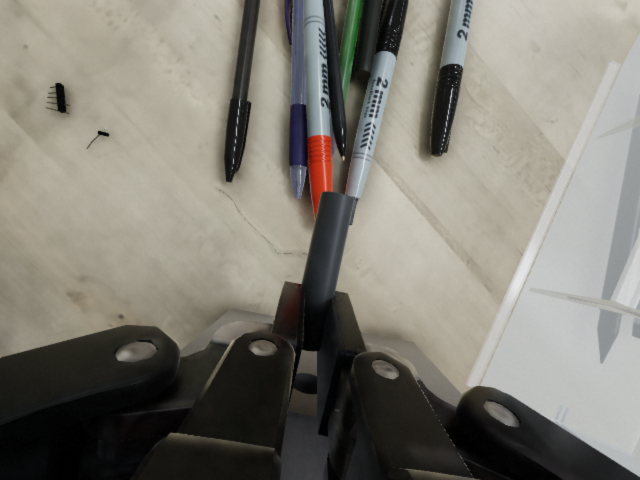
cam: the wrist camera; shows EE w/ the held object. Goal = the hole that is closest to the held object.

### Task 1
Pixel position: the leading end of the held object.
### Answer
(306, 343)

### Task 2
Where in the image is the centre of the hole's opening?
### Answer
(307, 382)

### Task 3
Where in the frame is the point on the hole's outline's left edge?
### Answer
(289, 379)

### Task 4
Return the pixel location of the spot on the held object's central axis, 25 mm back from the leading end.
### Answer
(322, 269)

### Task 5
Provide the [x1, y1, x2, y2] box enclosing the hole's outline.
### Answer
[289, 373, 325, 394]

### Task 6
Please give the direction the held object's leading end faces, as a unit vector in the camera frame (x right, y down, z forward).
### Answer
[-0.21, 0.98, 0.00]

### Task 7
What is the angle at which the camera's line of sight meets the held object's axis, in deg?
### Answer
69

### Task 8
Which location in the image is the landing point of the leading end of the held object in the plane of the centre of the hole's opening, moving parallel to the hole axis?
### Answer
(297, 389)

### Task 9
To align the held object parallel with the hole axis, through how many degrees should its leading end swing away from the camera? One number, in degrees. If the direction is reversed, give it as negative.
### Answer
1

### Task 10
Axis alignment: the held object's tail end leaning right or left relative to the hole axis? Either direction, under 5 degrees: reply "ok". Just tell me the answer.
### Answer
ok

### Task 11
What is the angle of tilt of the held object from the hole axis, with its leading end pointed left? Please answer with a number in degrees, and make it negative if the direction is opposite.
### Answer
1

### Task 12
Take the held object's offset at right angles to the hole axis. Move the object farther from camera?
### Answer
Yes
